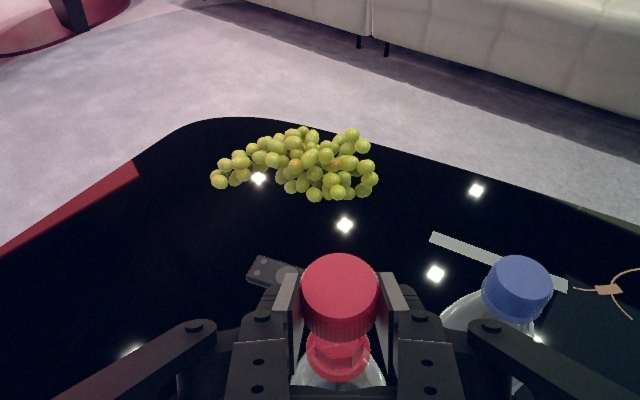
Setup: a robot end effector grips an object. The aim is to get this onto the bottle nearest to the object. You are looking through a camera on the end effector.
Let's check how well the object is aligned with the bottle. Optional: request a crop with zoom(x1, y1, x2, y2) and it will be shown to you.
zoom(250, 230, 420, 400)
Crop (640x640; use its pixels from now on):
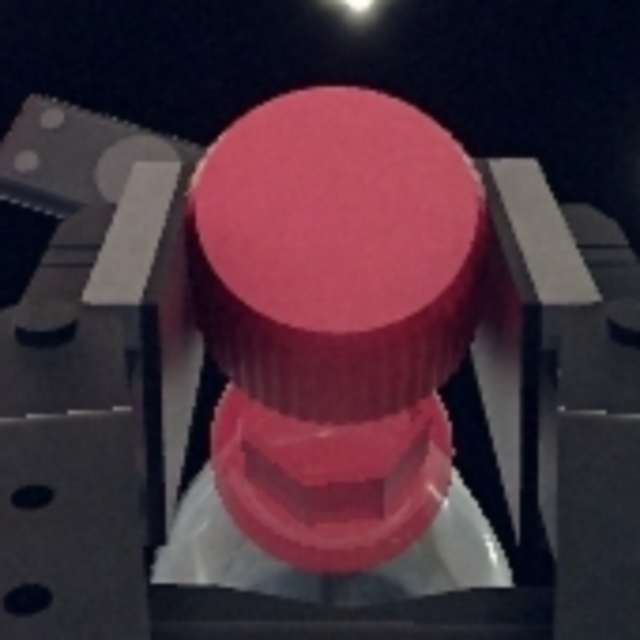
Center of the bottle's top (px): [332, 387]
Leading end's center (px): [336, 283]
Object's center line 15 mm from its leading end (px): [335, 206]
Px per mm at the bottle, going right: 8.1
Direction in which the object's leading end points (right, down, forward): [0.04, 0.69, 0.72]
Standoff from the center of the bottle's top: 33.9 mm
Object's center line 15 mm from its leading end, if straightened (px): [337, 205]
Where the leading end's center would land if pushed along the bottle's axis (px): [334, 423]
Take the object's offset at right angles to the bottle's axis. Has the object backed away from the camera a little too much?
No
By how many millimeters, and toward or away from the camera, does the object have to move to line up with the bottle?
4.6 mm away from the camera.
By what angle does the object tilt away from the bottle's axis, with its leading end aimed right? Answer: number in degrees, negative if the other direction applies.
1
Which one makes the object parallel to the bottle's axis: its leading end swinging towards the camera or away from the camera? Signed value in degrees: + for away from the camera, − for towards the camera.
-1
